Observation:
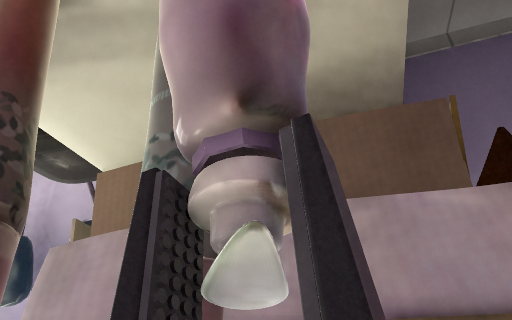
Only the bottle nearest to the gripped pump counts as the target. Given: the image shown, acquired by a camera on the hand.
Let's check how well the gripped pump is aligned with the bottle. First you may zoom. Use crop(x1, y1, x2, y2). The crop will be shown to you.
crop(110, 50, 380, 320)
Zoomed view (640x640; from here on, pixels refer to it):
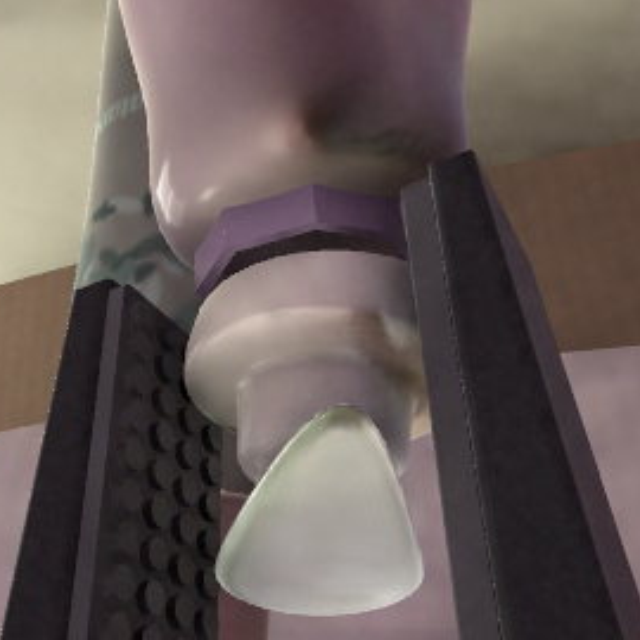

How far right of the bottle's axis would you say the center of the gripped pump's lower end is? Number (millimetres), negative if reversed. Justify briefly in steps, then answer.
Leading end at [335, 331], bottle at [314, 285]
Gap along the axis ≈ 4.9 mm
Pushed straight on, it lands at [332, 292]
Its miss has a component of 16.4 px right
Scale that way ≈ 8.79 px/mm
Offset = 16.4 / 8.79 = 1.9 mm
Answer: 1.9

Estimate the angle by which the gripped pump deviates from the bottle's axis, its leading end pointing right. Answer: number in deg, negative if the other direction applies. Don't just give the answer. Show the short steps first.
Leading end at [335, 331]
20 mm back along its center line: [333, 499]
If it were straight, that would be at [353, 509]
The difference has a component of 18.1 px left
At about 9.99 px/mm, that's 18.1 / 9.99 = 1.8 mm
Its back end leans asin(1.8 / 20) = 5° that way, so its leading end points right
Answer: 5

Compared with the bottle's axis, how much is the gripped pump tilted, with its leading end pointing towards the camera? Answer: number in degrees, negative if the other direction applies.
-10

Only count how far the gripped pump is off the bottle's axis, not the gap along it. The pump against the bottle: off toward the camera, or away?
away

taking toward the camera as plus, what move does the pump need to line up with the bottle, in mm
+2.1 mm

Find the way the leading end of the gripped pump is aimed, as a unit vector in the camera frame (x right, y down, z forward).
[0.00, -0.78, 0.63]

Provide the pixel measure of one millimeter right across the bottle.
8.9
